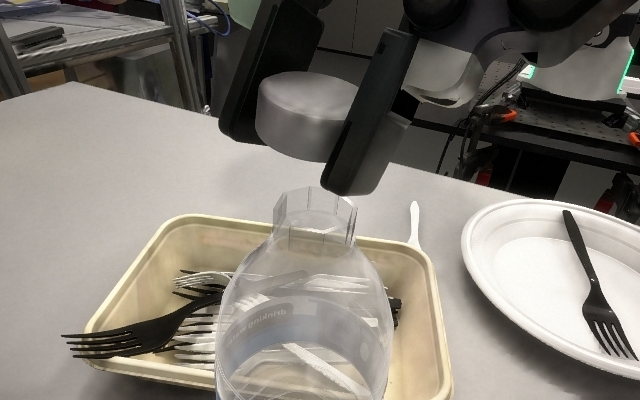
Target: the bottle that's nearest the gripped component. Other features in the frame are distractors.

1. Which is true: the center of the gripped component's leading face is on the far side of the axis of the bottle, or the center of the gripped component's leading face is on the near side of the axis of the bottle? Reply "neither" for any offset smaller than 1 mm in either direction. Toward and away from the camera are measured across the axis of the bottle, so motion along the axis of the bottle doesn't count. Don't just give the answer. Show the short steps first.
Leading end at (310, 134), bottle at (316, 207)
Gap along the axis ≈ 20.4 mm
Pushed straight on, it lands at (305, 199)
Its miss has a component of 7.1 px to the far side
Scale that way ≈ 1.89 px/mm
Offset = 7.1 / 1.89 = 3.8 mm
So: Far side
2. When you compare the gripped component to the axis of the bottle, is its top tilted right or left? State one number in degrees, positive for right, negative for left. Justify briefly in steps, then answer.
Leading end at (310, 134)
10 mm back along its center line: (317, 99)
If it were straight, that would be at (313, 98)
The difference has a component of 3.9 px right
At about 3.97 px/mm, that's 3.9 / 3.97 = 1.0 mm
Its top leans asin(1.0 / 10) = 6° that way, so its leading end points left
So: 6
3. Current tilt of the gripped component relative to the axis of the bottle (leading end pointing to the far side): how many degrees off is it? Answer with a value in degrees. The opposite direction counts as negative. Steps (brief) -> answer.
If it were straight, the gripped component would be seen about 66° from end-on
It's seen about 63° from end-on
Its top leans 66 - 63 = 3° to the near side, so its leading end points to the far side
So: 3
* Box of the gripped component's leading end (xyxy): [254, 110, 365, 164]
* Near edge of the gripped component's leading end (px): (307, 163)
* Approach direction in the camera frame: [-0.08, 0.84, 0.53]
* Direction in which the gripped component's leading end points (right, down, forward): [-0.18, 0.80, 0.58]
